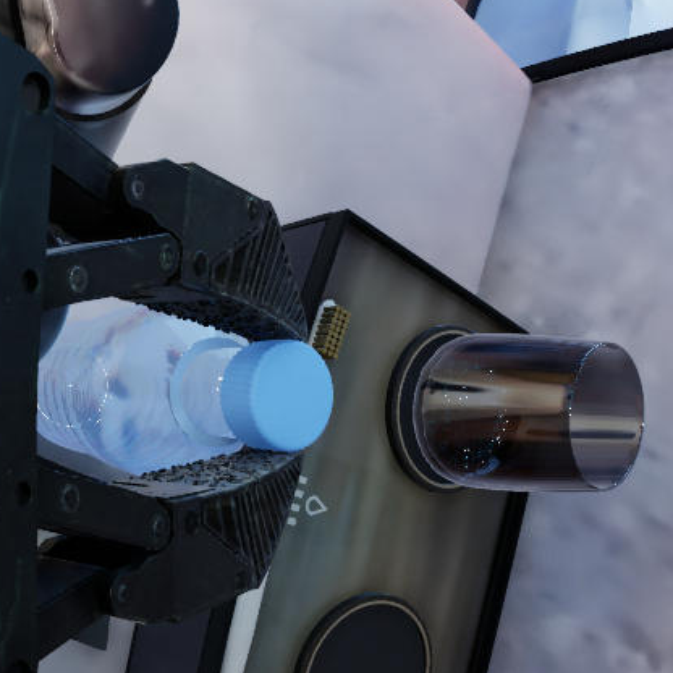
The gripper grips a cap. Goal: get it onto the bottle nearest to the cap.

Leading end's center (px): (263, 395)
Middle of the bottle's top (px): (236, 392)
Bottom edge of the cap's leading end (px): (261, 449)
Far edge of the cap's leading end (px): (302, 397)
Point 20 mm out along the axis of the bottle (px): (274, 394)
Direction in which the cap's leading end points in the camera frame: [-0.84, -0.01, 0.54]
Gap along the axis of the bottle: 0.0036 m
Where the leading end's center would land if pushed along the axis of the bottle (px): (256, 394)
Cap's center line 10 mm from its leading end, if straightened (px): (282, 396)

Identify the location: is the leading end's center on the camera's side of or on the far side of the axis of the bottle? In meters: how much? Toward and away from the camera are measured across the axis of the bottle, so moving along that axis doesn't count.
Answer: Far side, 0.0069 m

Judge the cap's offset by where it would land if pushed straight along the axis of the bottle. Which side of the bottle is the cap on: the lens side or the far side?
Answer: the far side

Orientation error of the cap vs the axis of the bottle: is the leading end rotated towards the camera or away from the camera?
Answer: Towards

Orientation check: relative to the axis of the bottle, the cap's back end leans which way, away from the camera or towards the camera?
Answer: Away
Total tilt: 6 deg
